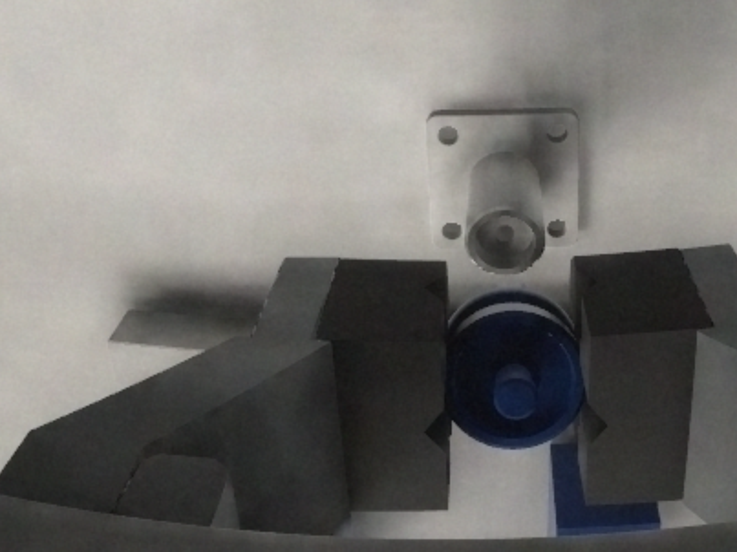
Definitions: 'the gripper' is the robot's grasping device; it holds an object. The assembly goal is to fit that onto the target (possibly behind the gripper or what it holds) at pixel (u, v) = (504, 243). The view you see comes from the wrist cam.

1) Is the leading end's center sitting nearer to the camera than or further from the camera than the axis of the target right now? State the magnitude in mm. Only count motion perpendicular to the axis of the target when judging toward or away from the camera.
further, 8.8 mm

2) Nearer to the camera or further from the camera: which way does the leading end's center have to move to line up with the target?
nearer

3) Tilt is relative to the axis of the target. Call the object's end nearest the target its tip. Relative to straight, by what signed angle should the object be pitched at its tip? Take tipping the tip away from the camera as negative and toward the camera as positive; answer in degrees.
+25°

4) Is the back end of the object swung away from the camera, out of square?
No

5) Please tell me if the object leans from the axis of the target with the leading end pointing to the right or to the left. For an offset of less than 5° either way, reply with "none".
none
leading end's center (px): [509, 352]
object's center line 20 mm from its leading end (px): [515, 395]
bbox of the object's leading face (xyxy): [440, 286, 579, 417]
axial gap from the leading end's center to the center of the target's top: 7.3 mm
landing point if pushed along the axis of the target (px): [508, 314]
